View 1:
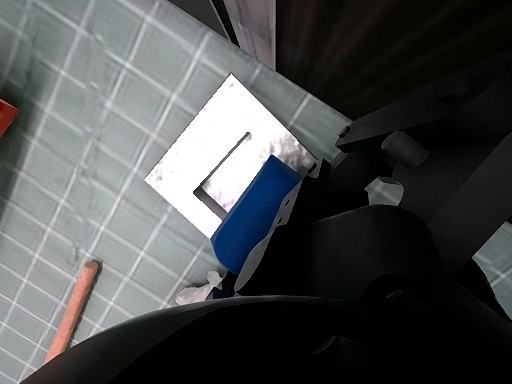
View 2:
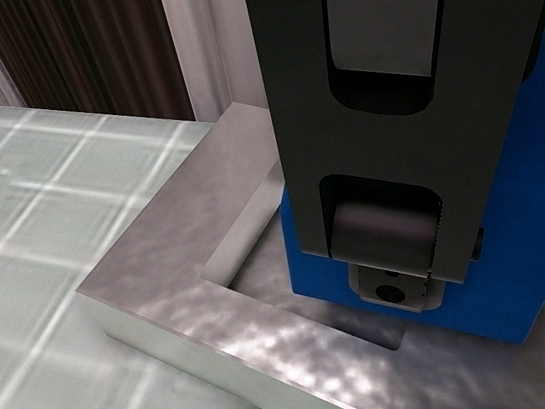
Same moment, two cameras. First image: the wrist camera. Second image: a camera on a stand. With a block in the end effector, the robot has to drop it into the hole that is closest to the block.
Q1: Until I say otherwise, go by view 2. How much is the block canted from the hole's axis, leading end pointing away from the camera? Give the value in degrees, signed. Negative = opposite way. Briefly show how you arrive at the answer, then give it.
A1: Leading end at (417, 230)
10 mm back along its center line: (420, 209)
If it were straight, that would be at (420, 209)
The difference has a component of 0.1 px away from the camera
At about 2.5 px/mm, that's 0.1 / 2.5 = 0.0 mm
Its tail end leans asin(0.0 / 10) = 0° that way
=> 0

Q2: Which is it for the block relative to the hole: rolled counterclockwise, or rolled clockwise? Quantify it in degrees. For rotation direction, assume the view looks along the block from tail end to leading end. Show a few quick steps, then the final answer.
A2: Across its leading end, its midline runs from (319, 213) to (527, 249)
Matched to the hole, that would run from (323, 204) to (526, 261)
So it's rolled about 8° counterclockwise
=> counterclockwise, 8°

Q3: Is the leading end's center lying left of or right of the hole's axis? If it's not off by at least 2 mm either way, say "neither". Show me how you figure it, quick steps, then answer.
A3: Leading end at (417, 230), hole at (331, 231)
Gap along the axis ≈ 5.5 mm
Pushed straight in, it lands at (415, 241)
Its miss has a component of 84.7 px right
Scale that way ≈ 3.11 px/mm
Offset = 84.7 / 3.11 = 27.2 mm
=> right

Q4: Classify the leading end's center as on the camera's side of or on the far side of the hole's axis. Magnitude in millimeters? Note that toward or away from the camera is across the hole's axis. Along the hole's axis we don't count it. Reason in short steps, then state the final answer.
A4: View 2: leading end at (417, 230), hole at (331, 231)
View 1: leading end at (279, 213), hole at (249, 192)
Let g be the gap along the axis, d the offset away from view 2's camera, and s the offset to the right in view 2
s ≈ 27.2 mm
In view 2 it looks -1.0 mm out along the axis: 0.63 g + 0.77 d - 0.1 s = -1.0
In view 1 it looks 3.1 mm out along the axis: 0.24 g - 0.97 d - 0.02 s = 3.1
Solving: g = 5.6 mm, d = -2.4 mm
=> camera's side, 2.4 mm

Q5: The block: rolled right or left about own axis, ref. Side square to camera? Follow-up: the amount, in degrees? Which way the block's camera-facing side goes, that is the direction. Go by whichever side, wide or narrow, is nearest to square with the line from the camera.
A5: left, 3°

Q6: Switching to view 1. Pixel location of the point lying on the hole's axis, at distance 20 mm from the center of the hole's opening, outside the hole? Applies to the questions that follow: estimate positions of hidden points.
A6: (246, 198)

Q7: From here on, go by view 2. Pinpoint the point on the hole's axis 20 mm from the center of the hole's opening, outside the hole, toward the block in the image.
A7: (329, 190)

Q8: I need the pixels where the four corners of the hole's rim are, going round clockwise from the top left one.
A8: (285, 147), (456, 189), (397, 352), (197, 277)

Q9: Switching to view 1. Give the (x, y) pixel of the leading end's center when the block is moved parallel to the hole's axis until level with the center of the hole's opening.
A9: (279, 210)

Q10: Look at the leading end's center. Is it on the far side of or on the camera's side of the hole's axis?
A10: far side

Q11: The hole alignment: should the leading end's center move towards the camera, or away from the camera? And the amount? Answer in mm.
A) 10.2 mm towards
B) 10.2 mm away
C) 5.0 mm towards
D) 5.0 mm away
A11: A
